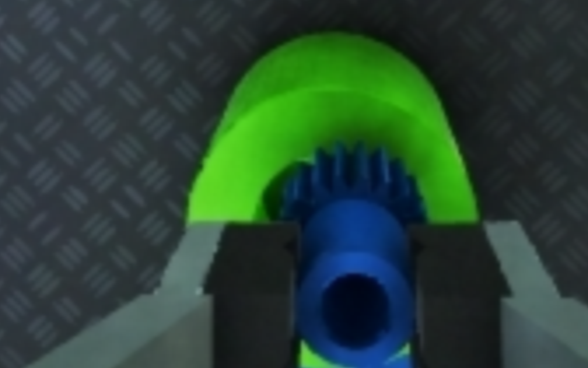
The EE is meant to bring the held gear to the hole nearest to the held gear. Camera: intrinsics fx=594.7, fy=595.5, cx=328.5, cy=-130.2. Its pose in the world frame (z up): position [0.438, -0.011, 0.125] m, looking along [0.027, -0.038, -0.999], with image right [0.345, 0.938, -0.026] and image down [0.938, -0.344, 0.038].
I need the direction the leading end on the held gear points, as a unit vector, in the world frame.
[0.01, -0.01, -1.00]

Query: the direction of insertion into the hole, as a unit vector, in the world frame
[0.00, 0.00, -1.00]

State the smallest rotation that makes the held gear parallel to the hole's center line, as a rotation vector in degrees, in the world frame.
[0, 0, 0]

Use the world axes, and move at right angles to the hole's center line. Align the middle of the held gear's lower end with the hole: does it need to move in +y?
No

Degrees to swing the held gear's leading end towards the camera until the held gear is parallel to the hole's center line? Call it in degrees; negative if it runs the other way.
0.5

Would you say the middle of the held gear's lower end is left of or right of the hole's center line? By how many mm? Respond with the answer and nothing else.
Right, 3.3 mm

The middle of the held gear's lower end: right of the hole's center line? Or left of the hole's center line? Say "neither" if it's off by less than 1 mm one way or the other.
Right

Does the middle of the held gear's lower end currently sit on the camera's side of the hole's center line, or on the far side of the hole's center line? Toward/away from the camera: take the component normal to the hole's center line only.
Camera's side

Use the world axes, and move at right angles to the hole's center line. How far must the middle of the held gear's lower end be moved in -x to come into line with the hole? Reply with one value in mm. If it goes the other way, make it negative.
-6.2
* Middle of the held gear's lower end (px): [352, 209]
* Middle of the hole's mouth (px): [331, 232]
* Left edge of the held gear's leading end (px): [280, 208]
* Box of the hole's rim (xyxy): [251, 153, 412, 310]
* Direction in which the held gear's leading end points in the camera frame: [0.02, -0.03, 1.00]
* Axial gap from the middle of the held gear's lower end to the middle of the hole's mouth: 6.4 mm
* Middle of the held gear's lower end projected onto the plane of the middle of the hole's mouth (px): [351, 186]
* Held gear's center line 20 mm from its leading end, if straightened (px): [354, 310]
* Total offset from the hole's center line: 8.5 mm
